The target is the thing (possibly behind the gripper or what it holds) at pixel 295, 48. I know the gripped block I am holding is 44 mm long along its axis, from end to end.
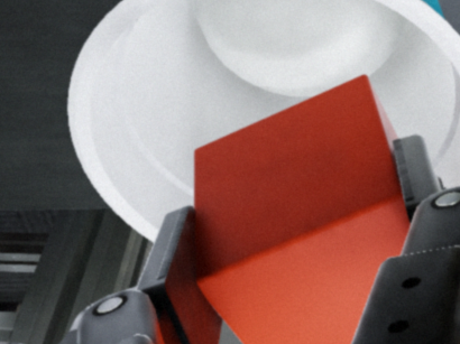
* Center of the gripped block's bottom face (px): (317, 176)
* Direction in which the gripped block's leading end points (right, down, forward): [-0.13, -0.60, 0.79]
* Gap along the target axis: 42.9 mm
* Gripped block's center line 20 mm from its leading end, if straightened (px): (312, 237)
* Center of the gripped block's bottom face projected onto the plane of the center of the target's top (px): (325, 72)
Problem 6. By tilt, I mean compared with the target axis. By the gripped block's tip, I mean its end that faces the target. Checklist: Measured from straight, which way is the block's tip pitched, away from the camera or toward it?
The tip is pitched 6.1° away from the camera.
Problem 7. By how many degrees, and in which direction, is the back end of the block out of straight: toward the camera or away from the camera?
6.1°, toward the camera
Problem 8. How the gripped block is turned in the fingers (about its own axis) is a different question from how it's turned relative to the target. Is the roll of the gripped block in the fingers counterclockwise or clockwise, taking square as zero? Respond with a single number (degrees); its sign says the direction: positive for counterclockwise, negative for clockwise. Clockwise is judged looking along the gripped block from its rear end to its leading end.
7.1
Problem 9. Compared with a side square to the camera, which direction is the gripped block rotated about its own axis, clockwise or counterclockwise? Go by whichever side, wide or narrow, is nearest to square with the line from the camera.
Counterclockwise
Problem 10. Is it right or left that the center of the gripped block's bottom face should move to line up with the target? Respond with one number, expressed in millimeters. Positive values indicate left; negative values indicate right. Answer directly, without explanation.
9.0
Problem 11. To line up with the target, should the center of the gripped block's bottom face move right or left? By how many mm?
9.0 mm left
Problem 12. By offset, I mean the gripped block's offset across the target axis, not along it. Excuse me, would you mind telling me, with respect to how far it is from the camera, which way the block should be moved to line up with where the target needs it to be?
Nearer the camera
